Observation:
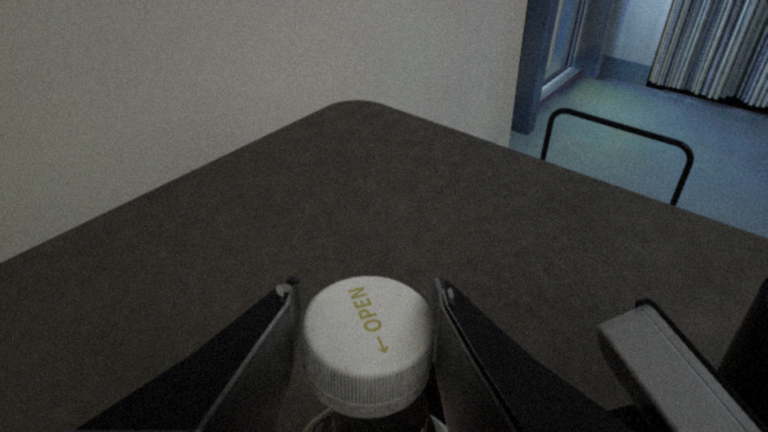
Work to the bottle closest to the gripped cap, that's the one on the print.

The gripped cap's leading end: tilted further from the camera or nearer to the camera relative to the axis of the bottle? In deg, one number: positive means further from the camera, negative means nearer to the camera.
0
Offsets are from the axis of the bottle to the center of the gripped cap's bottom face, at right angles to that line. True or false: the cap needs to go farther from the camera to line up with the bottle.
False
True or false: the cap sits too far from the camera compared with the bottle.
True
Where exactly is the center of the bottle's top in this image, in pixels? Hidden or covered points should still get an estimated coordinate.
(380, 406)
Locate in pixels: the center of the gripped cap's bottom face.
(367, 362)
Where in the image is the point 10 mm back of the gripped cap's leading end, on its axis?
(367, 334)
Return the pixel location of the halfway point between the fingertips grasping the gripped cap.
(368, 298)
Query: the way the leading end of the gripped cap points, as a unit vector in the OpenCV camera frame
[-0.02, 0.80, 0.60]
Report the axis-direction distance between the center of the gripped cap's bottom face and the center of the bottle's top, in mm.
15
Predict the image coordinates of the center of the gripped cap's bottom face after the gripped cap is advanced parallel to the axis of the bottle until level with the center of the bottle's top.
(367, 398)
